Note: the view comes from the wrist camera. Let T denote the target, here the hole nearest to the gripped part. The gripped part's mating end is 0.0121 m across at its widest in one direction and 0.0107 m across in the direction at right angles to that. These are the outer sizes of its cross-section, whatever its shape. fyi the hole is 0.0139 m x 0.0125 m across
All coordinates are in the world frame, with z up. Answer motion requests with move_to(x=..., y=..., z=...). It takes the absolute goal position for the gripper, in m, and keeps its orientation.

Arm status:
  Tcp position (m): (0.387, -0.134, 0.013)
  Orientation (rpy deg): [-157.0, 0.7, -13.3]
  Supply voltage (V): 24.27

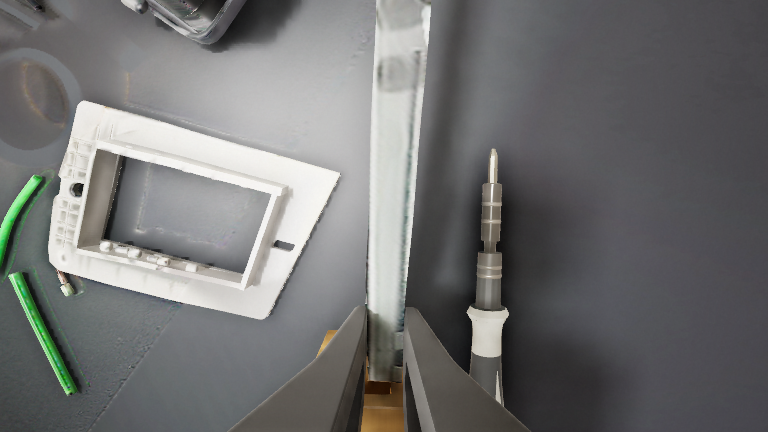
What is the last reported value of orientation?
[-157.0, 0.7, -13.3]
